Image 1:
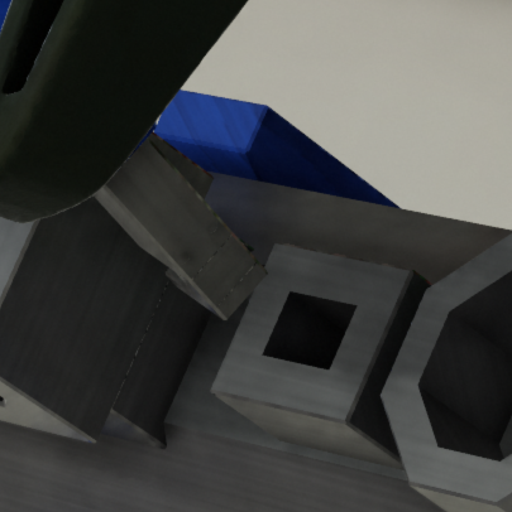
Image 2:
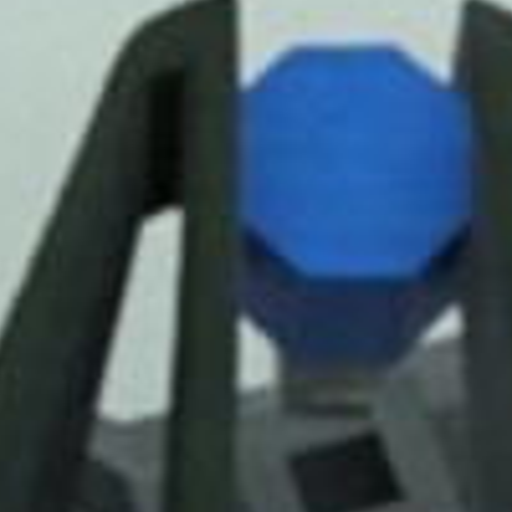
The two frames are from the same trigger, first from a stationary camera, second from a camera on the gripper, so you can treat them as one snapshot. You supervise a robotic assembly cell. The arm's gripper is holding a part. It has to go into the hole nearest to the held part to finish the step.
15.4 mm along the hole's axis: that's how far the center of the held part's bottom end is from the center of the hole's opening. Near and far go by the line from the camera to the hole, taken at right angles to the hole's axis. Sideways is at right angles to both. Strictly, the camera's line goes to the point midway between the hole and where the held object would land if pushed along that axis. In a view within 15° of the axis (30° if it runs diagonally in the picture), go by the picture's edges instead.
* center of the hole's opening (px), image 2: (344, 477)
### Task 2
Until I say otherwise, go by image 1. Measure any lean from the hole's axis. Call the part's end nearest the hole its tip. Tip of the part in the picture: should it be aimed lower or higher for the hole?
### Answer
higher
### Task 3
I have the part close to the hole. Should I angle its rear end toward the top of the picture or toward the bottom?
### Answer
Bottom
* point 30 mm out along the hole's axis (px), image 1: (118, 191)
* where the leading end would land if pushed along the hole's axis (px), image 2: (313, 465)
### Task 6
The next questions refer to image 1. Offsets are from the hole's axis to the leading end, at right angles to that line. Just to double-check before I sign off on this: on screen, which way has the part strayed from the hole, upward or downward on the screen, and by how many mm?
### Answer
Downward, 1.0 mm
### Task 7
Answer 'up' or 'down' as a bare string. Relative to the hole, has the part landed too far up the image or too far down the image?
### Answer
down
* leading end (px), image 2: (323, 381)
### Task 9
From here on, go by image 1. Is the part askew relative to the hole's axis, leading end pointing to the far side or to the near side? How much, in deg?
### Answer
far side, 1°
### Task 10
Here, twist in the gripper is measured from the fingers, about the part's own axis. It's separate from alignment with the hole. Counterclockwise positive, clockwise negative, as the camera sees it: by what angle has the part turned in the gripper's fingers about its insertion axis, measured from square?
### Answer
3°
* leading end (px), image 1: (223, 280)
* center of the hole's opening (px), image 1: (309, 330)
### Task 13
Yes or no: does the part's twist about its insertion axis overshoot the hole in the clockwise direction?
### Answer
Yes
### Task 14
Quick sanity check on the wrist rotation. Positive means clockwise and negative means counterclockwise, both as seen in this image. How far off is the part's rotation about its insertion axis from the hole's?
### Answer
17°
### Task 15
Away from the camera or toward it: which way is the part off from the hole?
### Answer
toward
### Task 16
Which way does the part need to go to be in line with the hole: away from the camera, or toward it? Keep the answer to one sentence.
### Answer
It needs to go away from the camera.
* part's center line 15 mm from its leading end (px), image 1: (143, 191)
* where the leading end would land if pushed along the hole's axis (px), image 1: (319, 350)
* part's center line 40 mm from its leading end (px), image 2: (349, 170)
